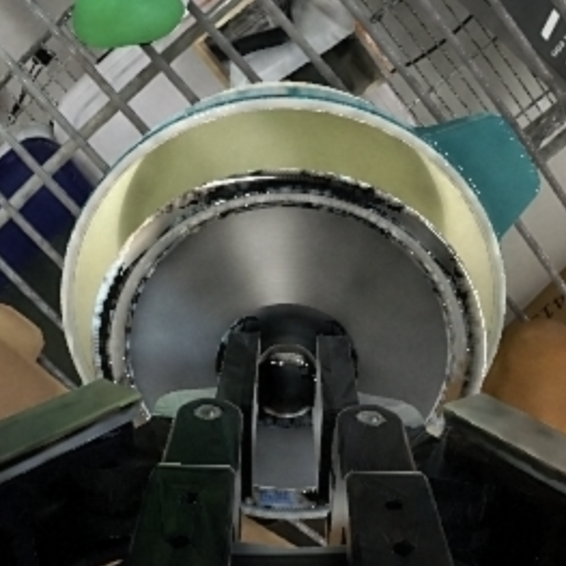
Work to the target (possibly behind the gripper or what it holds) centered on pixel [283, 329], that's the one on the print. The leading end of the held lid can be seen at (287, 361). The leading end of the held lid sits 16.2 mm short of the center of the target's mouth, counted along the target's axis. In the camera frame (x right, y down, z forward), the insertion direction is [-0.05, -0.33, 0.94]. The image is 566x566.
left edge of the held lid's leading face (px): (121, 360)
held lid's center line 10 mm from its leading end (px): (286, 381)
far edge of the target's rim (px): (290, 488)
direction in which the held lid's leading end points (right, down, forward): [0.00, -0.24, 0.97]
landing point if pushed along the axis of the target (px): (286, 329)
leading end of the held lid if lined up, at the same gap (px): (285, 361)
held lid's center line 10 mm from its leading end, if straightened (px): (288, 384)
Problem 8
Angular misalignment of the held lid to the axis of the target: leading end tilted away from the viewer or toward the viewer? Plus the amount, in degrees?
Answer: away, 5 deg
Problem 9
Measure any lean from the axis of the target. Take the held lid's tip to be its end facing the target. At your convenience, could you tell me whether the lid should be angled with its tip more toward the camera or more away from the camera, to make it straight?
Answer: Toward
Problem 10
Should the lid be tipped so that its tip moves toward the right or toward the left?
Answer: Its tip should move toward the left.
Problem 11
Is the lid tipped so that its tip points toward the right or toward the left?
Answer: Its tip points toward the right.
